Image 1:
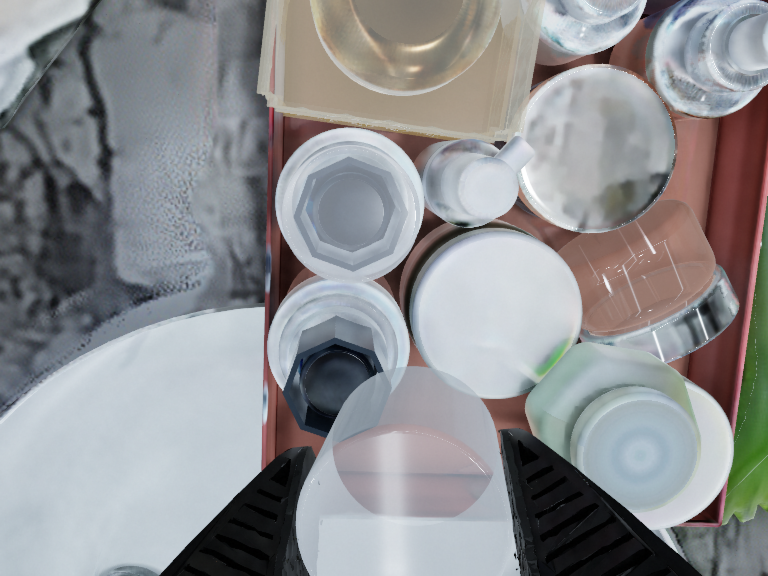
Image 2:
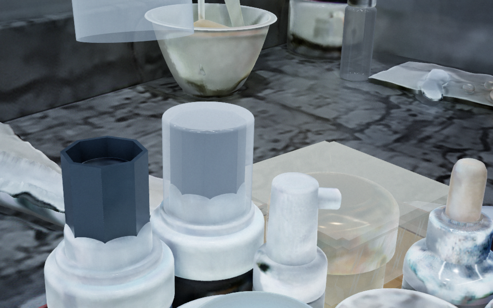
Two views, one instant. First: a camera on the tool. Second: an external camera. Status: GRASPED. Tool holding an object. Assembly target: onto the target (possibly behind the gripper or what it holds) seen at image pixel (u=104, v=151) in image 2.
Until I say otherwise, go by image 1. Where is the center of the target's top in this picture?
[337, 391]
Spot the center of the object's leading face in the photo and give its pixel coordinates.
[414, 447]
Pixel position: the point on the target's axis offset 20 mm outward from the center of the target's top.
[336, 420]
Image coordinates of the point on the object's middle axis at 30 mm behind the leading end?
[404, 516]
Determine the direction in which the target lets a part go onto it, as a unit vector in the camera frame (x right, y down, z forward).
[-0.05, -0.18, 0.98]
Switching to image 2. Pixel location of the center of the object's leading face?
[135, 35]
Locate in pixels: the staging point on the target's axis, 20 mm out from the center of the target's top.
[101, 87]
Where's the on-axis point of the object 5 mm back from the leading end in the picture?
[134, 17]
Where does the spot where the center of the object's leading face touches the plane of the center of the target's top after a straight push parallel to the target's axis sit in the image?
[139, 163]
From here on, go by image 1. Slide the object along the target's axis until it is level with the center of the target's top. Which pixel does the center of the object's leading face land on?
[399, 386]
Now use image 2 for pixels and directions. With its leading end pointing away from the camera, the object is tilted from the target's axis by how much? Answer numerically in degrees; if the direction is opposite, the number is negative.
-8
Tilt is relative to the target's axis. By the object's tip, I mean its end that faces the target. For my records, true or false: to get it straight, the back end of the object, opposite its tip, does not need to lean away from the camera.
True
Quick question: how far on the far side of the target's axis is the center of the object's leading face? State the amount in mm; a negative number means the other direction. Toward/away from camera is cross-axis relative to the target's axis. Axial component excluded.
-11
